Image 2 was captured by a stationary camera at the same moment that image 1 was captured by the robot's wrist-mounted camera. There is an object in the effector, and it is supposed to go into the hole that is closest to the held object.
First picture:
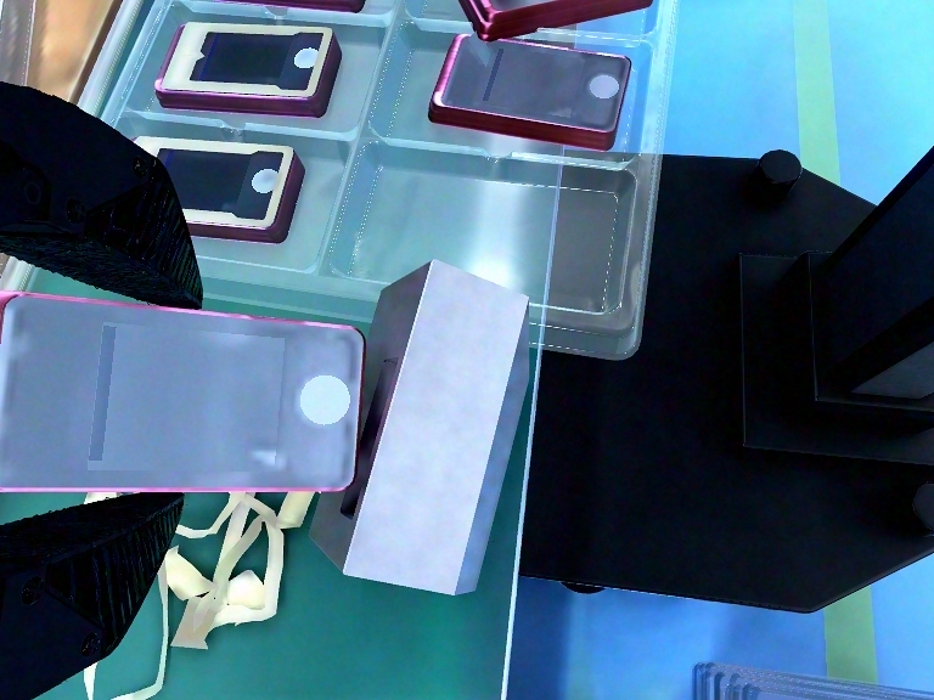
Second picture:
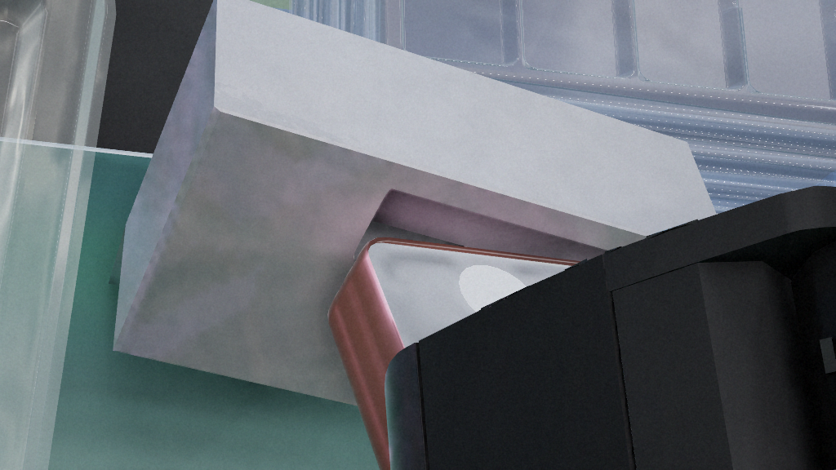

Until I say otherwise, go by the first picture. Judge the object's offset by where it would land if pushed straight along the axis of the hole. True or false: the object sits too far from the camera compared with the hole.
True
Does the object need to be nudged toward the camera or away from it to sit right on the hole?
Toward it
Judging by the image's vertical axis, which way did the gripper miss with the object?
Up
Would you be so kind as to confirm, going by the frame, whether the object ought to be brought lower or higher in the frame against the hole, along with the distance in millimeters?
Lower, 7.4 mm
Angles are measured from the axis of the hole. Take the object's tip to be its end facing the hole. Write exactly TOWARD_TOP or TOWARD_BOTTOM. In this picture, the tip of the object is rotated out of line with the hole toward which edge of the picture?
TOWARD_TOP
